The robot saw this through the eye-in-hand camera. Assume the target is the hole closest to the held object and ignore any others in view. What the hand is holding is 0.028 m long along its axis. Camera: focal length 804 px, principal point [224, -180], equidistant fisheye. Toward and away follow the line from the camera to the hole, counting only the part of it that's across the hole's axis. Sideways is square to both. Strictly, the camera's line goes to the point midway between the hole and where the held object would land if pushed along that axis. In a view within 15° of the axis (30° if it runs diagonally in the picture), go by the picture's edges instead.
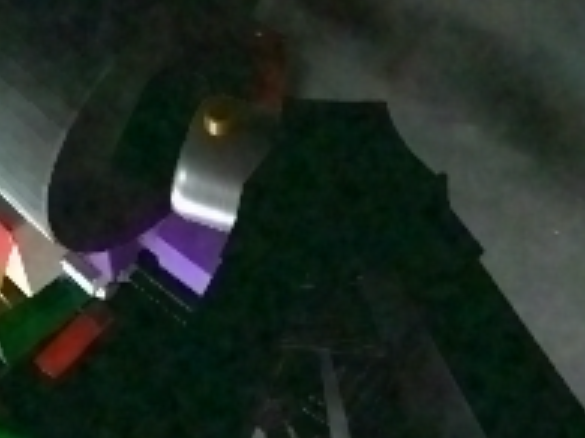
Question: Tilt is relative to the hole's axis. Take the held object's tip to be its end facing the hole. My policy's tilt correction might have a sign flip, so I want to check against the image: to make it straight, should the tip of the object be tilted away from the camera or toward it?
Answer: The tip should be tilted away from the camera.
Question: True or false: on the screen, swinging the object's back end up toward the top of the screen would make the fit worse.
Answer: True
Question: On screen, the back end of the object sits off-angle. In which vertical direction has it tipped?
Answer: Up
